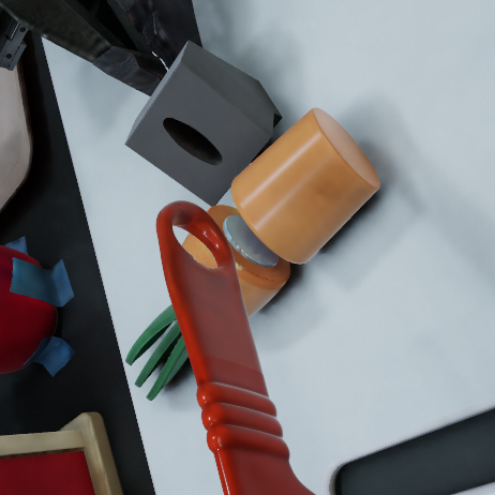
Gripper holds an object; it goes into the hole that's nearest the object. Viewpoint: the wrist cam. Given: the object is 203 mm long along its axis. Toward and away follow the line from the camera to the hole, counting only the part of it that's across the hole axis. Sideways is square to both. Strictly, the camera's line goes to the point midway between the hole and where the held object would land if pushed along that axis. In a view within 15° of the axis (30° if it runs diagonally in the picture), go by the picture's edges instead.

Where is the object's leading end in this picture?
(184, 209)
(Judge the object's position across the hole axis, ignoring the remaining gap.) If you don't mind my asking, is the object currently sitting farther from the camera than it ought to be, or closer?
closer
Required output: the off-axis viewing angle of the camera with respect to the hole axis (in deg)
25
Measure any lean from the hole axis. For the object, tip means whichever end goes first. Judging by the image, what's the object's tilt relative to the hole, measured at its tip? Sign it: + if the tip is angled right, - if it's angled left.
-21°
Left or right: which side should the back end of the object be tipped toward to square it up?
Left
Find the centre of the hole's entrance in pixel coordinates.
(193, 142)
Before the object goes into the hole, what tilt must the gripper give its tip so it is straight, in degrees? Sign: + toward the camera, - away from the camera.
-5°
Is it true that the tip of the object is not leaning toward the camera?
No
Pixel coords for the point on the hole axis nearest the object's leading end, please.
(165, 247)
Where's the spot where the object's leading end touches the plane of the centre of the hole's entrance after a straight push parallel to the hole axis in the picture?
(208, 108)
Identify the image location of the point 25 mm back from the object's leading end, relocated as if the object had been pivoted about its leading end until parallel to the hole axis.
(171, 262)
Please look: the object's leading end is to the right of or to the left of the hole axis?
Right
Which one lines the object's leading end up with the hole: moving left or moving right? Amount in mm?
2 mm left
